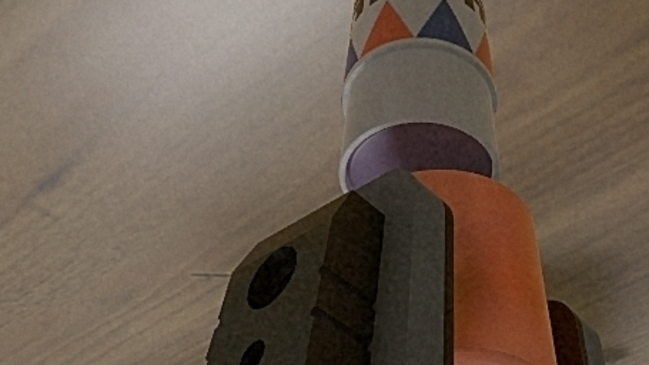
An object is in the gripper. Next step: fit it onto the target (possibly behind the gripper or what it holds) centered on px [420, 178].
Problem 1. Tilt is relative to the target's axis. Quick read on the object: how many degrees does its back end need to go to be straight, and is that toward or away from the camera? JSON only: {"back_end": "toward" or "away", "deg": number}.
{"back_end": "away", "deg": 2}
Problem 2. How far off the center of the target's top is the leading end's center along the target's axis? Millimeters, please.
11.4 mm
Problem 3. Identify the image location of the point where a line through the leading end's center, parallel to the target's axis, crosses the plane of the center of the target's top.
(436, 178)
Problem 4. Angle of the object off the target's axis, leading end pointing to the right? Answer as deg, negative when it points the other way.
0
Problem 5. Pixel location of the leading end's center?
(438, 238)
